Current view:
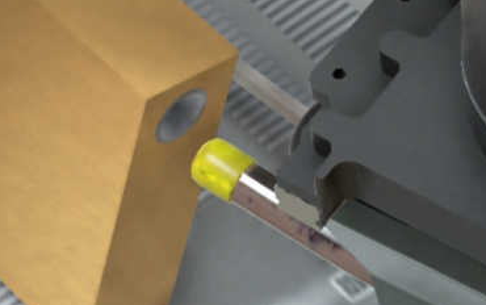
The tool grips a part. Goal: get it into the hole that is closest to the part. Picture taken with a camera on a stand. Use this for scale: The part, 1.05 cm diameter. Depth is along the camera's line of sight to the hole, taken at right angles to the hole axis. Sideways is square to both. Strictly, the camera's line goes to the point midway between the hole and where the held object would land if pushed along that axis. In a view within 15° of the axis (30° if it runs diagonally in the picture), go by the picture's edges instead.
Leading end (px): (201, 156)
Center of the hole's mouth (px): (181, 116)
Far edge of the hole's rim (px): (190, 124)
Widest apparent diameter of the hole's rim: 56 px
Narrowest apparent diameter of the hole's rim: 25 px
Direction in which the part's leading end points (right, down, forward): [-0.80, -0.49, 0.35]
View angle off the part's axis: 71 deg
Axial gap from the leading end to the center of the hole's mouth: 9 mm
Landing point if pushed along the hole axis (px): (172, 129)
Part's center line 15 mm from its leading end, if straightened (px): (251, 201)
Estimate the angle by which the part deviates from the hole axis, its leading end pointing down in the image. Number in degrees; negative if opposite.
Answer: +10
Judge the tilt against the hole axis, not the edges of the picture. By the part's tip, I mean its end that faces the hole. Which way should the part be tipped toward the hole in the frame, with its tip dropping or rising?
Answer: rising
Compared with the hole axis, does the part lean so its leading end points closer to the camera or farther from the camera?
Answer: Closer
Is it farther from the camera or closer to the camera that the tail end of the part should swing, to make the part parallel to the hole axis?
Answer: Closer
